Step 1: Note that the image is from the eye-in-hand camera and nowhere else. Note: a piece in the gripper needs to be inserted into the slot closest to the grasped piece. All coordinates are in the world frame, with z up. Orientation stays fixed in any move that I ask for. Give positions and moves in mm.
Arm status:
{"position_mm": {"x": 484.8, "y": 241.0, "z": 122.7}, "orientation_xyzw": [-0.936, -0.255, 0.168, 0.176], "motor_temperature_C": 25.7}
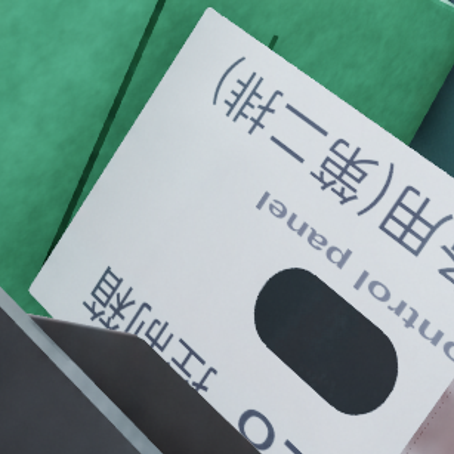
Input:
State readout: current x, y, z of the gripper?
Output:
{"x": 484.8, "y": 241.0, "z": 122.7}
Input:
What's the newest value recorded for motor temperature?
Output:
25.7 C
